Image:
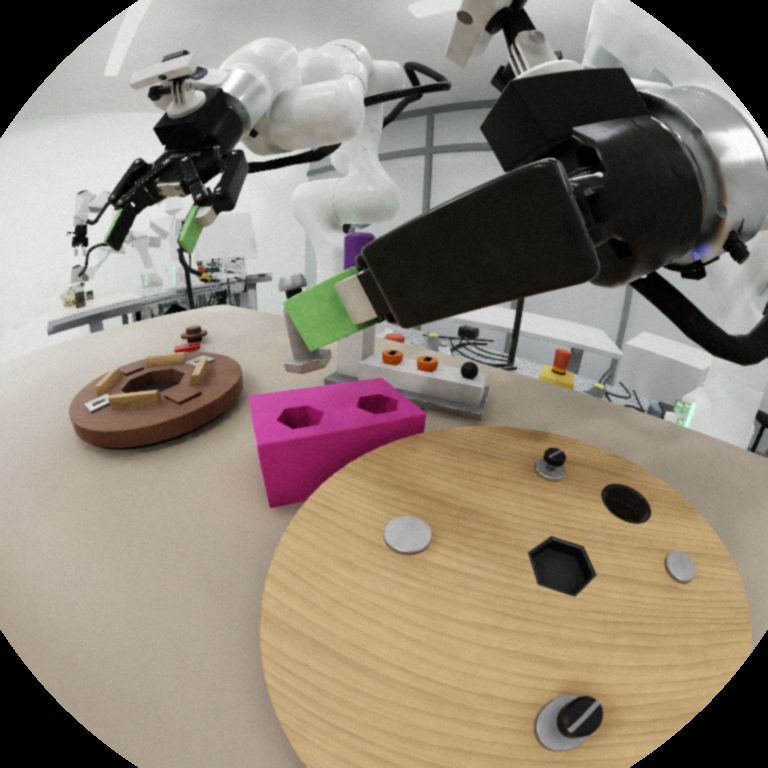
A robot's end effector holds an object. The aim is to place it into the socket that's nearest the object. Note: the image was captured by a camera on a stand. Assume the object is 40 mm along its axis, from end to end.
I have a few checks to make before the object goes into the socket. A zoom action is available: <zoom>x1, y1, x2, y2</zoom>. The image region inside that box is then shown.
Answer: <zoom>210, 250, 420, 460</zoom>
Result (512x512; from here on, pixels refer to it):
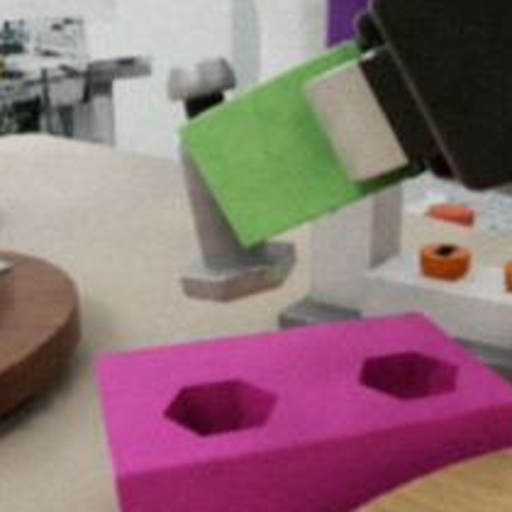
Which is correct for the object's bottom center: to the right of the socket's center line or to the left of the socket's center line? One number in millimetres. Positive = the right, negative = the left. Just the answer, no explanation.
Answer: 5.2
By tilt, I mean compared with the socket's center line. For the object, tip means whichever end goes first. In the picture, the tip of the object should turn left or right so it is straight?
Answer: left
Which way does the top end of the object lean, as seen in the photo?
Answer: Left
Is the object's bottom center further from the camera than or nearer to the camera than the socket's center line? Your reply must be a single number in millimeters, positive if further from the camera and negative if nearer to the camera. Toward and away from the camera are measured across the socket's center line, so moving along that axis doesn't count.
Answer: 2.5
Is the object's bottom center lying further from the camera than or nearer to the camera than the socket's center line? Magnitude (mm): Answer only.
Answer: 2.5 mm further
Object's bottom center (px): [242, 282]
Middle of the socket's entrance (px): [221, 405]
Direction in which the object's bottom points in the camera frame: [0.14, 0.91, 0.39]
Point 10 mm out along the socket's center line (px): [217, 357]
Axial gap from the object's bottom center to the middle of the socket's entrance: 23.4 mm
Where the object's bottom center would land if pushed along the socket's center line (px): [247, 397]
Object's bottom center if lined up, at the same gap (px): [213, 289]
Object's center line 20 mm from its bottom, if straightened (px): [240, 173]
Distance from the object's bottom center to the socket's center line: 5.8 mm
